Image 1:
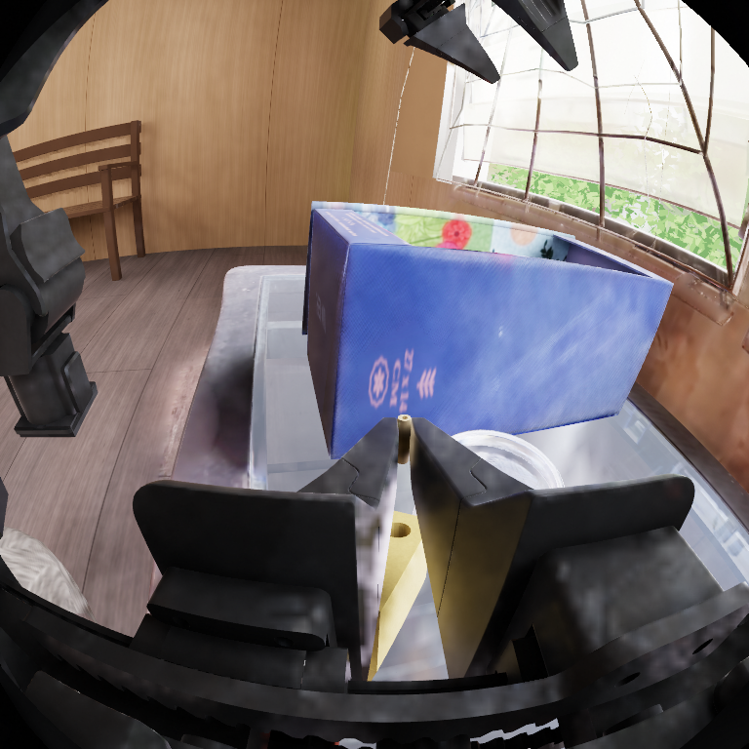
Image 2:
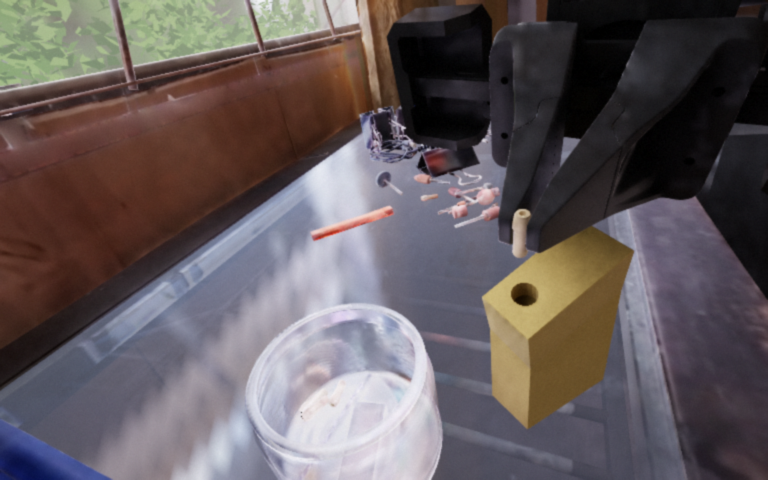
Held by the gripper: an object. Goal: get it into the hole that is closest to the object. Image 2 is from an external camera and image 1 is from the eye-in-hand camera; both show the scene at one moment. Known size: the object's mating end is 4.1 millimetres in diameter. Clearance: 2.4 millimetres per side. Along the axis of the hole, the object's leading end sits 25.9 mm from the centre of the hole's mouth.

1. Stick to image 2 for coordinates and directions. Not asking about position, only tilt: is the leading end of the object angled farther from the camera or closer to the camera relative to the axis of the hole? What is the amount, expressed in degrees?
9.9 degrees closer

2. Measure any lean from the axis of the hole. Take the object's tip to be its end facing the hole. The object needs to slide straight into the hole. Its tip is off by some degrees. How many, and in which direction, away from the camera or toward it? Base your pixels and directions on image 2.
9.9 degrees, toward the camera.

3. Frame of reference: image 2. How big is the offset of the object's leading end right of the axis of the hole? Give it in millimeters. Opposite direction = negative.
-0.5

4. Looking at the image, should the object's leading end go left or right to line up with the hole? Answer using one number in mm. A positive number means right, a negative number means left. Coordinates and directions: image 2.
0.5

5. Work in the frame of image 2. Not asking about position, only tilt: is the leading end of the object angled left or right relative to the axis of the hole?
left

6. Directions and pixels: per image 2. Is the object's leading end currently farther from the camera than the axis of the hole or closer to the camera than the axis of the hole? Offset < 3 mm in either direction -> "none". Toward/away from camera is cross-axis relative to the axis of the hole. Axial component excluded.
none
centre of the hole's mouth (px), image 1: (397, 529)
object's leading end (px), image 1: (402, 460)
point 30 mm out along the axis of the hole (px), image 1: (402, 449)
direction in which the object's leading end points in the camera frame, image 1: [0.00, 0.92, 0.39]
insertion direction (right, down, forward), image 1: [-0.02, 0.98, 0.20]
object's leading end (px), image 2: (519, 253)
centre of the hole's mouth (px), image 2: (524, 294)
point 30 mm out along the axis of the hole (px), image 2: (520, 244)
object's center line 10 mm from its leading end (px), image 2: (521, 228)
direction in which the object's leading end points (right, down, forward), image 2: [0.20, 0.72, 0.66]
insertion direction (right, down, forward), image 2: [0.32, 0.59, 0.74]
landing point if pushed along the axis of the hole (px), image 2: (523, 295)
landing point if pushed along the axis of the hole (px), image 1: (398, 528)
